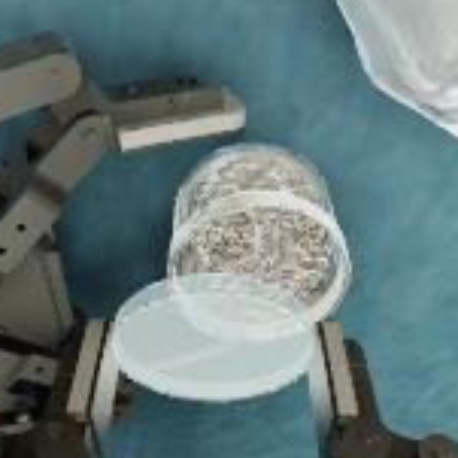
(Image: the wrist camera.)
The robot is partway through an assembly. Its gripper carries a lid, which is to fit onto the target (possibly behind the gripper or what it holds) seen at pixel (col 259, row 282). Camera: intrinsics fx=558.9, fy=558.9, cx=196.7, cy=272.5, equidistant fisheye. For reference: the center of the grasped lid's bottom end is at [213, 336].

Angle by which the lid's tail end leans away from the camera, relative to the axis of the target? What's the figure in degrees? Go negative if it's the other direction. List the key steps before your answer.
Leading end at [213, 336]
10 mm back along its center line: [213, 364]
If it were straight, that would be at [213, 360]
The difference has a component of 3.8 px away from the camera
At about 2.19 px/mm, that's 3.8 / 2.19 = 1.7 mm
Its tail end leans asin(1.7 / 10) = 10° that way, so its leading end points towards the camera
So: 10
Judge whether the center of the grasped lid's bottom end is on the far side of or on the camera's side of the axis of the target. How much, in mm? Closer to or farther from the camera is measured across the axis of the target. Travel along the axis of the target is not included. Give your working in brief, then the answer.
Leading end at [213, 336], target at [259, 282]
Gap along the axis ≈ 12.6 mm
Pushed straight on, it lands at [213, 307]
Its miss has a component of 23.6 px away from the camera
Scale that way ≈ 2.32 px/mm
Offset = 23.6 / 2.32 = 10.2 mm
So: Far side, 10.2 mm
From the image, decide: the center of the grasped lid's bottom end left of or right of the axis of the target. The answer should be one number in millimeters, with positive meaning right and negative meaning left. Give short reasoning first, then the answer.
Leading end at [213, 336], target at [259, 282]
Gap along the axis ≈ 12.6 mm
Pushed straight on, it lands at [213, 307]
Its miss has a component of 46.6 px left
Scale that way ≈ 3.15 px/mm
Offset = 46.6 / 3.15 = 14.8 mm
So: -14.8
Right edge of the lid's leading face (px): [313, 333]
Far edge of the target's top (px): [259, 344]
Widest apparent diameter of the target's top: 183 px
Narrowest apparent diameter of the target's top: 139 px
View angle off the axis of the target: 42 deg
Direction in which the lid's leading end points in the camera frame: [0.03, -0.77, 0.64]
